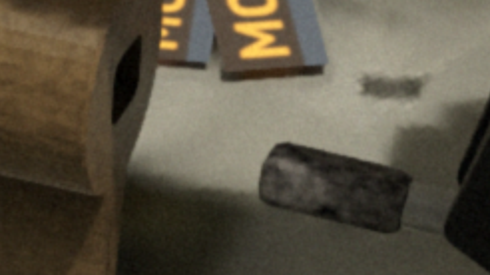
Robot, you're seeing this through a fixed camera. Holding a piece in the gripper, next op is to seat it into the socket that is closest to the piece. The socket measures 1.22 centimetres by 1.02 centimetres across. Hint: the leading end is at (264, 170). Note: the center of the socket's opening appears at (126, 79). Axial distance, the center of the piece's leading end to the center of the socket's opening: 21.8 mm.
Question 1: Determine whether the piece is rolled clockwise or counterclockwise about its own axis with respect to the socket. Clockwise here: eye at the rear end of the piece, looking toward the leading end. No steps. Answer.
Clockwise
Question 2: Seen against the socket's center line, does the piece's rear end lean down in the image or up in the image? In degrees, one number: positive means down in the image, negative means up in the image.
1
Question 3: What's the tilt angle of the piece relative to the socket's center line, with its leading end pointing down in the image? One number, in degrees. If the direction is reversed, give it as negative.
-1
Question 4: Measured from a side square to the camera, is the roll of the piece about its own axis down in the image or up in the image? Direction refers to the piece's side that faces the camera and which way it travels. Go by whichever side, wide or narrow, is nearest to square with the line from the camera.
Down
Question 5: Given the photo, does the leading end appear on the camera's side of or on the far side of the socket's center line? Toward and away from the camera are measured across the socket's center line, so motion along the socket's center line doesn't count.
Camera's side
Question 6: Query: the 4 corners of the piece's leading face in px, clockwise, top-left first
(274, 136), (267, 180), (252, 204), (260, 158)
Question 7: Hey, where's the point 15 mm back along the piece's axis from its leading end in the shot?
(372, 195)
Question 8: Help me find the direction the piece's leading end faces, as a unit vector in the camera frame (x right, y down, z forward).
[-0.97, -0.22, 0.09]
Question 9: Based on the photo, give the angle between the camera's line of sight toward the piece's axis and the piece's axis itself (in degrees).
82
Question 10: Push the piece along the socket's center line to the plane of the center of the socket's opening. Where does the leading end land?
(109, 135)
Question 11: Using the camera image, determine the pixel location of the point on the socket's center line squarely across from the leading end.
(279, 112)
